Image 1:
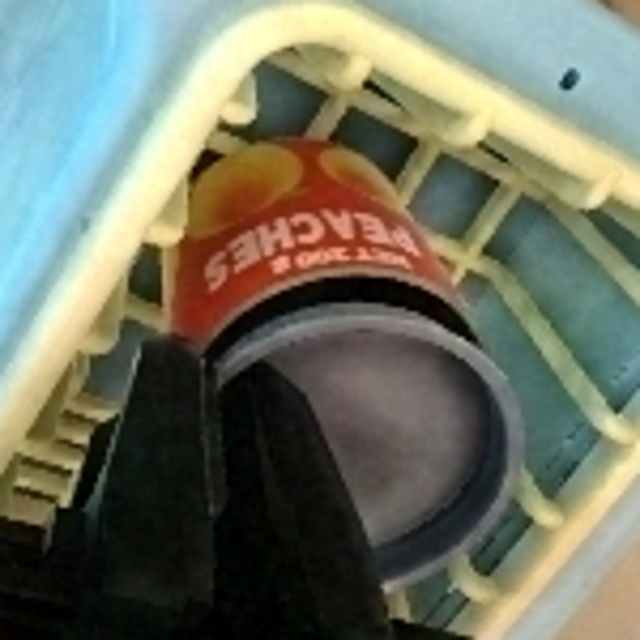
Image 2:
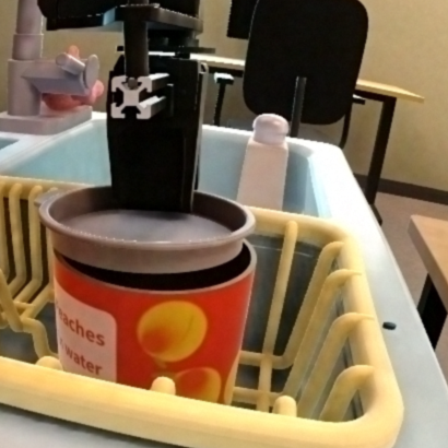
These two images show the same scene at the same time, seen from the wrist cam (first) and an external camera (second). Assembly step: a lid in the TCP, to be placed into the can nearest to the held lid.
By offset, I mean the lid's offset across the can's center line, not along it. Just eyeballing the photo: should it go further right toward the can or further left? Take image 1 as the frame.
It should go further right.
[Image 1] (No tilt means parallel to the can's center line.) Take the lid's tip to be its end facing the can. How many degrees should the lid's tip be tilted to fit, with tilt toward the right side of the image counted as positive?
-4°
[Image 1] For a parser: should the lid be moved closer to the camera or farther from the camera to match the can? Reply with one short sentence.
It should be moved closer to the camera.
